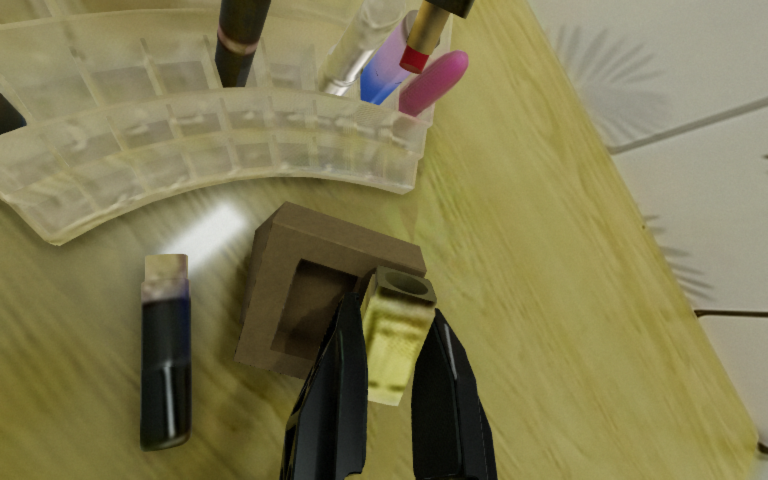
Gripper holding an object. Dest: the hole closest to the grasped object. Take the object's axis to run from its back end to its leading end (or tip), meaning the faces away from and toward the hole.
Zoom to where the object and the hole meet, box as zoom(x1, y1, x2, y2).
zoom(140, 40, 580, 480)
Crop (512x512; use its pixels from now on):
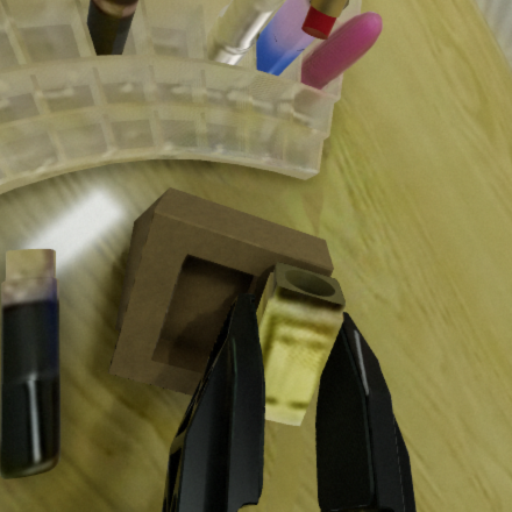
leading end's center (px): (286, 325)
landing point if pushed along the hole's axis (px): (285, 317)
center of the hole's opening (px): (203, 320)
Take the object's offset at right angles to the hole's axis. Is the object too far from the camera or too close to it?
Too close to the camera, by 3 mm.
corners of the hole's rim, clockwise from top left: (184, 253), (260, 277), (219, 379), (150, 360)
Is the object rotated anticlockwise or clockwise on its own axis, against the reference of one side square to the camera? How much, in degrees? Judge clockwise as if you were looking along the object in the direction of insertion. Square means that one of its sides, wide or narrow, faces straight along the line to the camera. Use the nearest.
24 deg clockwise
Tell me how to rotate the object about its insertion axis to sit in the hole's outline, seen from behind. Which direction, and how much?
Clockwise, 2 degrees
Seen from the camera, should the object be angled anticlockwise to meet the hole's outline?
No
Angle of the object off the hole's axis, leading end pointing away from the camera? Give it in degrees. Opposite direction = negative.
+6
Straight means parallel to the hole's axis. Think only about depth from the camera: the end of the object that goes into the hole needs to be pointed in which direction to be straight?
Toward the camera
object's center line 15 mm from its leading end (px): (288, 350)
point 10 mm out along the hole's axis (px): (198, 338)
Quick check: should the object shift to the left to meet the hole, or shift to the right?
It should shift to the left.
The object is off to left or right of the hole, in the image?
Right
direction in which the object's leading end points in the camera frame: [-0.05, -0.29, 0.96]
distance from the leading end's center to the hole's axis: 27 mm
